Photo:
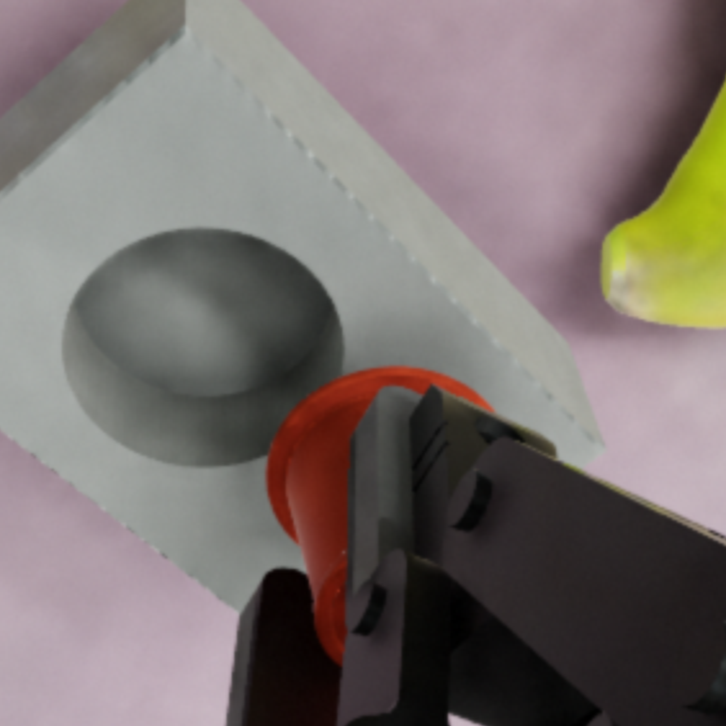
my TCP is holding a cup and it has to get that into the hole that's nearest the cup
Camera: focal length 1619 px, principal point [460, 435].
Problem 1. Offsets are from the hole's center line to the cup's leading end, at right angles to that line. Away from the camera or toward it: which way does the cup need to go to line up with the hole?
toward
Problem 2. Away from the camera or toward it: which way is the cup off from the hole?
away
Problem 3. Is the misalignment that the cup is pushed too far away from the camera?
Yes
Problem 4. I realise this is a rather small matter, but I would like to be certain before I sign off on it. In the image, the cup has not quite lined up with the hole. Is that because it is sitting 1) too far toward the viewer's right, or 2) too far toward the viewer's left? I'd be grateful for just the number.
1
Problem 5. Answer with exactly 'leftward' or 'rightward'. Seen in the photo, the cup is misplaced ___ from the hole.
rightward
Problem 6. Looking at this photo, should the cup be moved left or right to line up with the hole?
It should be moved left.
